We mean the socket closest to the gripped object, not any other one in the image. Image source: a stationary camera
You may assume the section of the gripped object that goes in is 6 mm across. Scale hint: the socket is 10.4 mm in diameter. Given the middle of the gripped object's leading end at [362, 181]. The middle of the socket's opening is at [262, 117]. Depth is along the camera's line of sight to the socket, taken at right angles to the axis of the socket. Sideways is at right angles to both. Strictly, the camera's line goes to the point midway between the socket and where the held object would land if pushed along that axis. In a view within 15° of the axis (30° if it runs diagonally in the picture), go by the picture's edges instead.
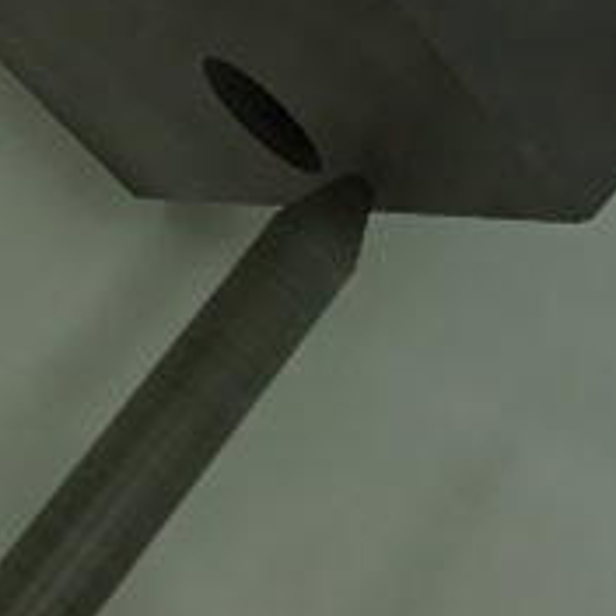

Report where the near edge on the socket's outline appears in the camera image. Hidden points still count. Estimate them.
[275, 98]
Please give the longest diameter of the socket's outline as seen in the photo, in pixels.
161 px
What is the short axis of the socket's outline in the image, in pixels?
43 px
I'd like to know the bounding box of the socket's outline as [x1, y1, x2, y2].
[203, 57, 320, 173]
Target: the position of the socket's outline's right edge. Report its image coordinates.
[319, 171]
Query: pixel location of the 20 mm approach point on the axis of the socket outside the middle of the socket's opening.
[39, 338]
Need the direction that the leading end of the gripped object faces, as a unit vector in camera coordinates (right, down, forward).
[0.54, -0.77, 0.35]
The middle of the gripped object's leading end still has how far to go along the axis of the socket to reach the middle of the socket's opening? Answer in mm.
0.4 mm
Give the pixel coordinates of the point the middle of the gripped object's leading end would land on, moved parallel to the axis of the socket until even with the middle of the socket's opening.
[367, 176]
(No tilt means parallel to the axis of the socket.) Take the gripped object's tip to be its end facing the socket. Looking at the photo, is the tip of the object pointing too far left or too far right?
It's pointing too far left.
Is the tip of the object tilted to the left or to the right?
The tip is tilted to the left.
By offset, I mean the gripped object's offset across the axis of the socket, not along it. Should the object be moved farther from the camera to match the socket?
Yes
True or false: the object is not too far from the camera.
True
